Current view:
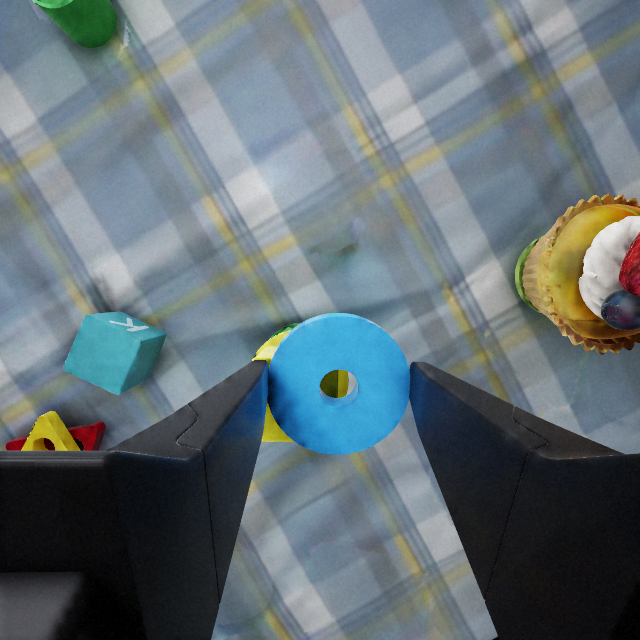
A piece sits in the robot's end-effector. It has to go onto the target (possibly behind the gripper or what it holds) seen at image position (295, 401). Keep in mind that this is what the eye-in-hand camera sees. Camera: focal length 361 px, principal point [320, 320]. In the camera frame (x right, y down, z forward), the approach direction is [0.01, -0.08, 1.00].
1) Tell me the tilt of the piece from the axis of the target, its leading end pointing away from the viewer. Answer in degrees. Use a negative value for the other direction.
-5.6

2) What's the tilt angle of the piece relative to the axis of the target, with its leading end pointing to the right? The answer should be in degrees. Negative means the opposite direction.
-3.2

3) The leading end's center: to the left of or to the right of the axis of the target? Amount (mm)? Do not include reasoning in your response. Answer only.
right, 13 mm

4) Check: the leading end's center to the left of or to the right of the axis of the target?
right

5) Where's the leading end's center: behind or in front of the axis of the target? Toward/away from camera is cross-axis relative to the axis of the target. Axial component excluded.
in front

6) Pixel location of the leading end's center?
[337, 379]

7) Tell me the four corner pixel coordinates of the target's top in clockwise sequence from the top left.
[252, 357], [340, 360], [337, 445], [250, 441]

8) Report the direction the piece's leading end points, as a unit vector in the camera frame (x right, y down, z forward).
[-0.03, -0.18, 0.98]

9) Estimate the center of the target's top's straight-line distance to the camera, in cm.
12.9 cm

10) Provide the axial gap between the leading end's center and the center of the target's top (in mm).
9 mm

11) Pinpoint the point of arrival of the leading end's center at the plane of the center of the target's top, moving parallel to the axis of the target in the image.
[336, 373]
